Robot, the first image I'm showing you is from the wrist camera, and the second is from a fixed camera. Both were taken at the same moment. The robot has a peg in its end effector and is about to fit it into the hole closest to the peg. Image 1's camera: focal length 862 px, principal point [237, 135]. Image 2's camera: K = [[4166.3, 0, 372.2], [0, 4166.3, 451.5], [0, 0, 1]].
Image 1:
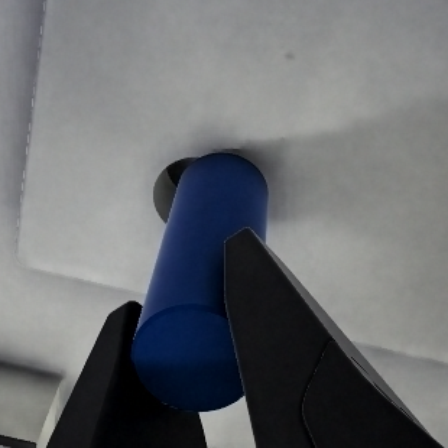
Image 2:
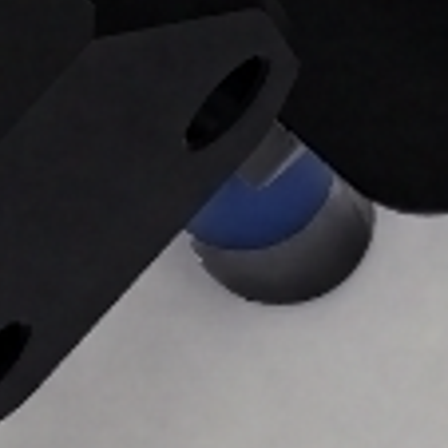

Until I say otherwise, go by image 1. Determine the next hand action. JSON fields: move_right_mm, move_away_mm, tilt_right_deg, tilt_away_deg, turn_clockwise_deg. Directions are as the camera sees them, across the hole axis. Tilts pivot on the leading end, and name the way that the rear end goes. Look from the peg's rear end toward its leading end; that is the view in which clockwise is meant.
{"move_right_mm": -3.9, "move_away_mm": 3.2, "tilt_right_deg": -1, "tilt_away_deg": 5, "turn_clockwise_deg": 0}
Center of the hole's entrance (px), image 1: [199, 198]
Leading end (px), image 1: [222, 193]
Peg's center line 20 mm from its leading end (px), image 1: [213, 248]
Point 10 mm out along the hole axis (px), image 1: [192, 228]
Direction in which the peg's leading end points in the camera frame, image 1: [0.06, -0.37, 0.93]
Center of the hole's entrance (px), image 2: [280, 212]
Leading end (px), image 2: [244, 164]
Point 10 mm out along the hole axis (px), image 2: [279, 182]
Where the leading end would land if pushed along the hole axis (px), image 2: [245, 169]
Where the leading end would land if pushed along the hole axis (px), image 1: [223, 188]
